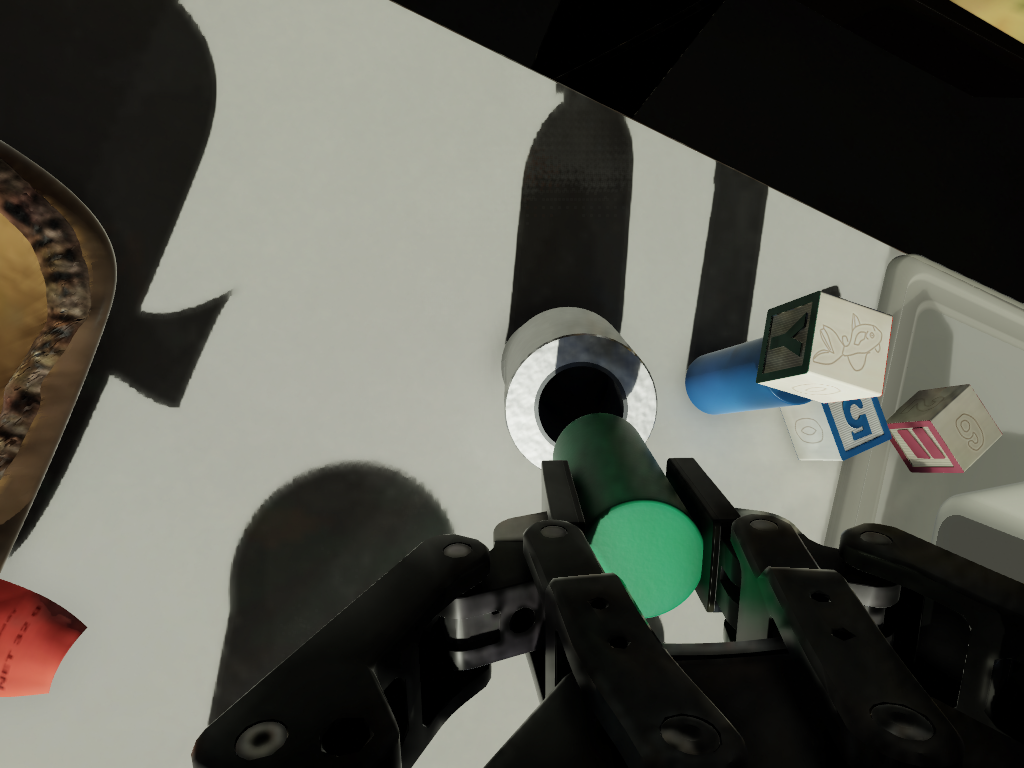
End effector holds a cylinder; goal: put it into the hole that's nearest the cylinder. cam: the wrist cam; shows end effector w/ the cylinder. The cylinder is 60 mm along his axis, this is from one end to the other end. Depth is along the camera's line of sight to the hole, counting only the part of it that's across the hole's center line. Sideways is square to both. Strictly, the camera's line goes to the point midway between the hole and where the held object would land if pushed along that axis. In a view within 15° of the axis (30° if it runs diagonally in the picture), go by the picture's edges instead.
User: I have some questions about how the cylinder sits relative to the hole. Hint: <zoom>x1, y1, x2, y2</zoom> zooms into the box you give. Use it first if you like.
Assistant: <zoom>420, 320, 770, 670</zoom>
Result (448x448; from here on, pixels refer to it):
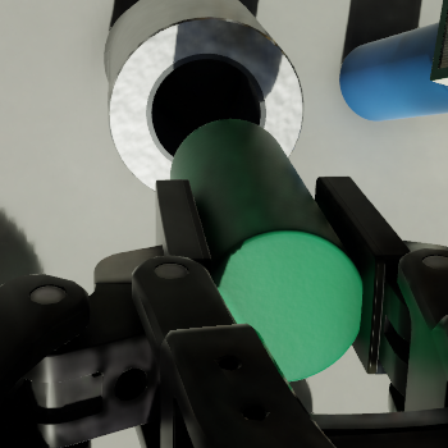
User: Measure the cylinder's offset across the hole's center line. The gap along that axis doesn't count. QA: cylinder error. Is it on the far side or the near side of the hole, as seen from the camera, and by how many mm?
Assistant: Far side, 7.4 mm
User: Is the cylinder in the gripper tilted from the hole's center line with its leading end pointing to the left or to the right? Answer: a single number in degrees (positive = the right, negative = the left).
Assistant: -1
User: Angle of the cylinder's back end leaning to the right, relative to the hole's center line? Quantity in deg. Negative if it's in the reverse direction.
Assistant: +1
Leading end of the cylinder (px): (228, 176)
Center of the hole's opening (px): (206, 114)
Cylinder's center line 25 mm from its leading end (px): (246, 218)
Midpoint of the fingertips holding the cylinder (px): (249, 225)
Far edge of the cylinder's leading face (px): (247, 229)
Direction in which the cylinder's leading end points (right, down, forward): [-0.02, -0.25, 0.97]
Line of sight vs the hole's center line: 19°
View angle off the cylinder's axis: 22°
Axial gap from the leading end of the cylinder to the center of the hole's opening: 27.4 mm
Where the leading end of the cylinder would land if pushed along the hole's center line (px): (215, 138)
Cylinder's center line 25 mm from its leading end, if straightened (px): (244, 221)
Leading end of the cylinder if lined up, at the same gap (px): (218, 149)
